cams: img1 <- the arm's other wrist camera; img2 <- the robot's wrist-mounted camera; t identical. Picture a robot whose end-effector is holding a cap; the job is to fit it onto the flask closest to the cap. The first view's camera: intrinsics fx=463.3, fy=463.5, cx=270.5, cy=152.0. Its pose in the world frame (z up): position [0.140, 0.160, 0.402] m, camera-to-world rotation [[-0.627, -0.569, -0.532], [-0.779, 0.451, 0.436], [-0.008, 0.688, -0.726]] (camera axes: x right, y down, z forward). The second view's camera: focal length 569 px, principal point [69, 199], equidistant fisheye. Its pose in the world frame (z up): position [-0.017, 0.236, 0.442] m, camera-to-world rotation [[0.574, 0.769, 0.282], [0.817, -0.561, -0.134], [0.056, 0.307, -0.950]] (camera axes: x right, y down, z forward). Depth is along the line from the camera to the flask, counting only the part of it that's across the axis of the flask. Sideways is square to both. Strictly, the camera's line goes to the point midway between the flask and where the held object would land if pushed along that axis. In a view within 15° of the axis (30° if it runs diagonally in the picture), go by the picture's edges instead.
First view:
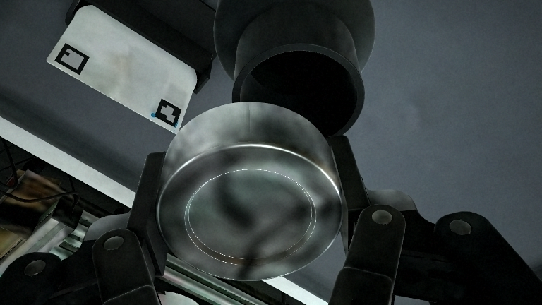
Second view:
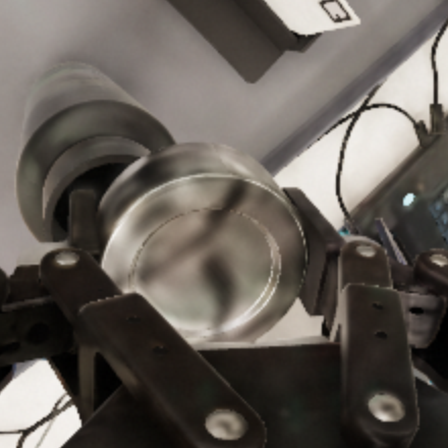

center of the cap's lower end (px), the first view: [249, 174]
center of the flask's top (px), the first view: [298, 102]
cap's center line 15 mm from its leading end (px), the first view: [250, 204]
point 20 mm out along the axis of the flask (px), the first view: [300, 138]
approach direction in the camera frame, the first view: [0.01, -0.69, 0.73]
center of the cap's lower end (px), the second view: [191, 234]
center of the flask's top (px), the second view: [116, 225]
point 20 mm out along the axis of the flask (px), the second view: [125, 249]
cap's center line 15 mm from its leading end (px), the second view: [200, 261]
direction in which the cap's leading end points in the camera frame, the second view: [0.01, -0.43, 0.90]
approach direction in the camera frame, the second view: [-0.06, -0.31, 0.95]
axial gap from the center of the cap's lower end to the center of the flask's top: 29 mm
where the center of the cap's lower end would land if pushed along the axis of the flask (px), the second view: [169, 203]
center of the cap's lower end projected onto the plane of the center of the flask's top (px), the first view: [252, 120]
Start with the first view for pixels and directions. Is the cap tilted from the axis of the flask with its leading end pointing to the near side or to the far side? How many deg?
8 degrees to the far side
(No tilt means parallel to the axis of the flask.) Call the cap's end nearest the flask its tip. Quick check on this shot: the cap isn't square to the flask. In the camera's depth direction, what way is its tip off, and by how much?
Away from the camera, 8°
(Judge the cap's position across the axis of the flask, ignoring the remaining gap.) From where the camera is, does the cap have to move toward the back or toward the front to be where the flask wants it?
front
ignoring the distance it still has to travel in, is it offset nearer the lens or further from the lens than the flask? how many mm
further from the lens, 9 mm
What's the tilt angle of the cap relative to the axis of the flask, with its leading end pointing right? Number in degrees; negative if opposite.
-3
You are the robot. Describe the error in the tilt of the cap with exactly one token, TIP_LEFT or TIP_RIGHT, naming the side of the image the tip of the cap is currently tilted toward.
TIP_LEFT
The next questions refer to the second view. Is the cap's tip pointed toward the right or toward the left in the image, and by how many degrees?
Toward the right, 7°
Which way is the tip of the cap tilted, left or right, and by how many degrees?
Right, 7 degrees
